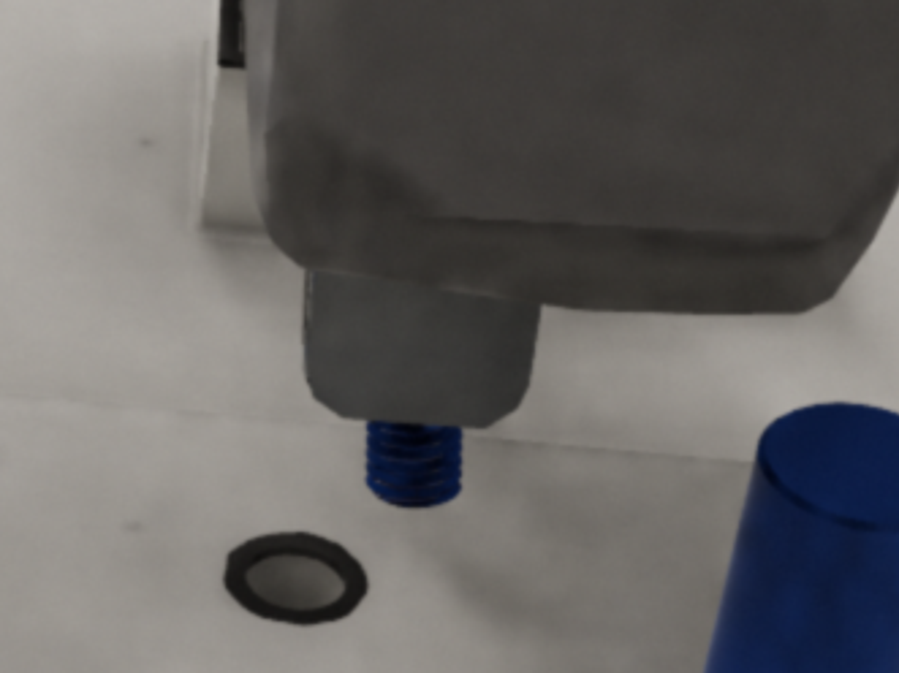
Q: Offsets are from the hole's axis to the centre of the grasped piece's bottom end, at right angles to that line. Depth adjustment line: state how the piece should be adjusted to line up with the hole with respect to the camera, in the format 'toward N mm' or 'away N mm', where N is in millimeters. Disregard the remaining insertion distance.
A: toward 2.2 mm
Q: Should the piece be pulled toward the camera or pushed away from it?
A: pulled
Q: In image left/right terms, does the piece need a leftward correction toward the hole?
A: Yes
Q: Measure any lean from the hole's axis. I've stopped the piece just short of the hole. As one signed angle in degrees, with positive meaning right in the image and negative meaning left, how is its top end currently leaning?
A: -7.7°
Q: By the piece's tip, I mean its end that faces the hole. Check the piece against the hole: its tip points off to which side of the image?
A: Right
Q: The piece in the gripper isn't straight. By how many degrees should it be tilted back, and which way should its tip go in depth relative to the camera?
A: 7.2°, tip away from the camera
